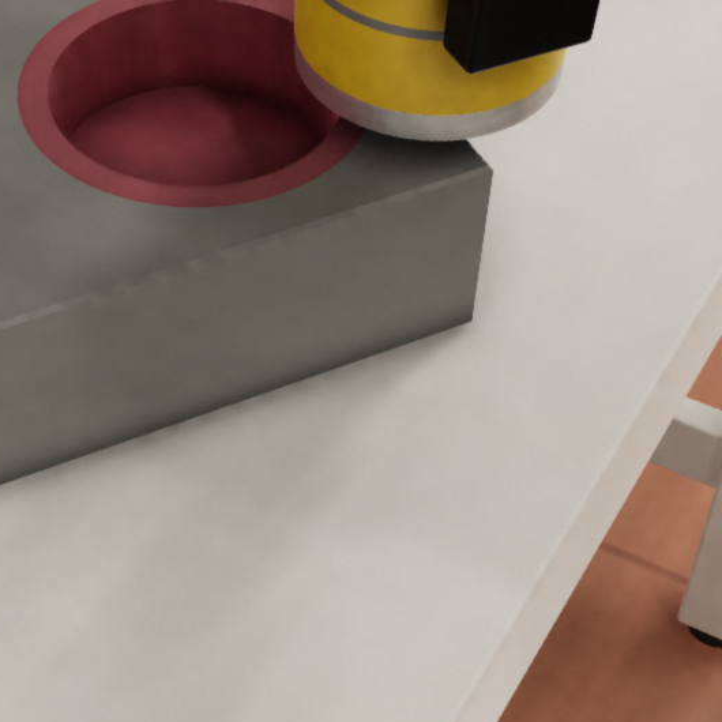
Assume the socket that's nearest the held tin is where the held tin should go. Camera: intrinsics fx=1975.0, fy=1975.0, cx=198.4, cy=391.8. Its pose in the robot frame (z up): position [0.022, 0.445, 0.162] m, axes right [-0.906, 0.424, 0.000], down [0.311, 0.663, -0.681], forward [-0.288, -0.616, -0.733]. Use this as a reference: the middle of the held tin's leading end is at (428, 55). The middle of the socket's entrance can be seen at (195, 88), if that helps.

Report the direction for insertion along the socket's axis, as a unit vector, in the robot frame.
[0.00, 0.00, -1.00]
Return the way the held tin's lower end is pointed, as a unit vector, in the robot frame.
[-0.01, 0.00, -1.00]
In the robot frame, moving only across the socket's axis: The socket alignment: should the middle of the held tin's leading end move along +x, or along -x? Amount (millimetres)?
+x, 31 mm
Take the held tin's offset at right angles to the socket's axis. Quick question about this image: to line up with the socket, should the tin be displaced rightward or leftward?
It should be displaced leftward.
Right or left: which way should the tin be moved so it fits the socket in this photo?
left
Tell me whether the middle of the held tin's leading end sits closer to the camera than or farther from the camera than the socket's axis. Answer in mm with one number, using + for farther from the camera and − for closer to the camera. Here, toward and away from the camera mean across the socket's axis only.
5
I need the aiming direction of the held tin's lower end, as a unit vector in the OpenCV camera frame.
[0.01, 0.68, 0.74]
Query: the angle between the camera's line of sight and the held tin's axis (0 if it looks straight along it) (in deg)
52°
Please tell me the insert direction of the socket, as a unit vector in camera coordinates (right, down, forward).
[0.00, 0.68, 0.73]
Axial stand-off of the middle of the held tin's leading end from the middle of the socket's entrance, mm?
4 mm
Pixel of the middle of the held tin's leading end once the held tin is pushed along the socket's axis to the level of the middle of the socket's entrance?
(425, 76)
